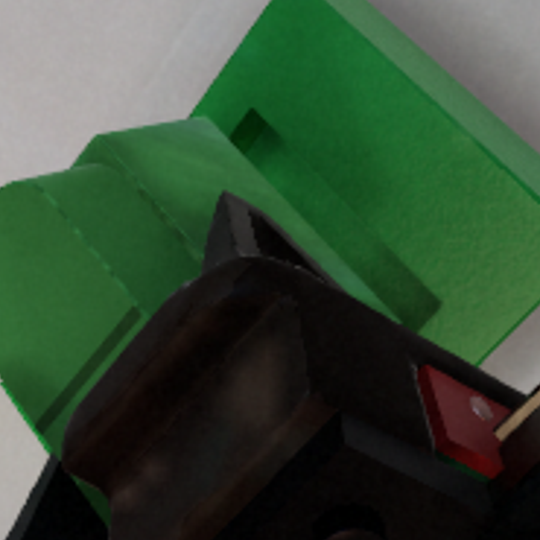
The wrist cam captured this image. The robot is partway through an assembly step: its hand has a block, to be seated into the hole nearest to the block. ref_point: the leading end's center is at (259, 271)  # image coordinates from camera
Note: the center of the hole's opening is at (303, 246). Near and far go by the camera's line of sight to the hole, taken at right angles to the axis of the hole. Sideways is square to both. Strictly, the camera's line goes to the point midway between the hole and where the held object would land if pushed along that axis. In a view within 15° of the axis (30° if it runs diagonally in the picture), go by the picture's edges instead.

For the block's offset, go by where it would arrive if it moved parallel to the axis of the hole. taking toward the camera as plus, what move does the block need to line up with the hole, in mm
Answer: -4.0 mm
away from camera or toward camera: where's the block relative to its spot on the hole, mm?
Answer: toward camera, 4.0 mm
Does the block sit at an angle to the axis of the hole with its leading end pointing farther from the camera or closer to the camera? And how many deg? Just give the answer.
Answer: farther, 6°
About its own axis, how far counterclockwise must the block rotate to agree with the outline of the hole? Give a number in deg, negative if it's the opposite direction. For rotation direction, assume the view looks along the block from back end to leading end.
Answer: +1
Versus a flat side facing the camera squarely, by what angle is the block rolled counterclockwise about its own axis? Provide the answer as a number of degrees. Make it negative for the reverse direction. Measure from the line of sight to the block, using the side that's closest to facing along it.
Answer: +16
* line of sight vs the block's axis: 30°
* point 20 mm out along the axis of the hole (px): (259, 270)
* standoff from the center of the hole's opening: 25.7 mm
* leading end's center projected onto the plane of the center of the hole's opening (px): (316, 239)
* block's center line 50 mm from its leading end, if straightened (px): (93, 363)
